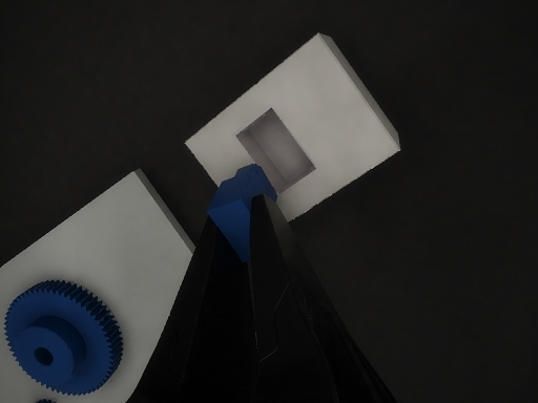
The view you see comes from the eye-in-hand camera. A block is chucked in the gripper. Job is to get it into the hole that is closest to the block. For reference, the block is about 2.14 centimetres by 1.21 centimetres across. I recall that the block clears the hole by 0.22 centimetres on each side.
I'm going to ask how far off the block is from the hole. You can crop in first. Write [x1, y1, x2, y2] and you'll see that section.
[170, 60, 400, 290]
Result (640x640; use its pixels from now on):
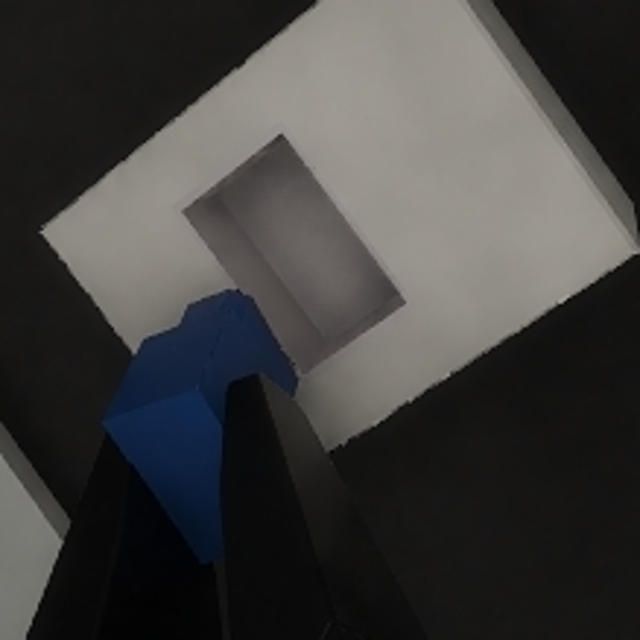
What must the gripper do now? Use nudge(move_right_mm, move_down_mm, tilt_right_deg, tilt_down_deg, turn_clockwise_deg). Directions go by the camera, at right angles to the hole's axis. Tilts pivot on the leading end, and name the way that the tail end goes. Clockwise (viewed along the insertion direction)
nudge(4.7, -10.9, -2, -17, -14)
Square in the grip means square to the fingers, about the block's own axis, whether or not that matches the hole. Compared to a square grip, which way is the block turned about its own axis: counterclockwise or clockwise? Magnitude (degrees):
Clockwise, 0.7°
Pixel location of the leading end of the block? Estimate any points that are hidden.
(248, 348)
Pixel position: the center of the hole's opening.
(292, 256)
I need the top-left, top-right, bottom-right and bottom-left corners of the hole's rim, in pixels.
(180, 211), (282, 131), (407, 303), (303, 375)
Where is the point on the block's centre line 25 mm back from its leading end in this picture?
(201, 471)
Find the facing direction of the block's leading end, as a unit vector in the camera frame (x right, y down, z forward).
[0.18, -0.56, 0.81]
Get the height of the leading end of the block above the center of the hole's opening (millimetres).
4.1 mm
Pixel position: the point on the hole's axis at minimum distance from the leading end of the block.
(285, 263)
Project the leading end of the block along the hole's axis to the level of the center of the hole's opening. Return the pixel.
(256, 340)
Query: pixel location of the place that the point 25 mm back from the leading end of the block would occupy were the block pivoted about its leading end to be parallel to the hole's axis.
(188, 409)
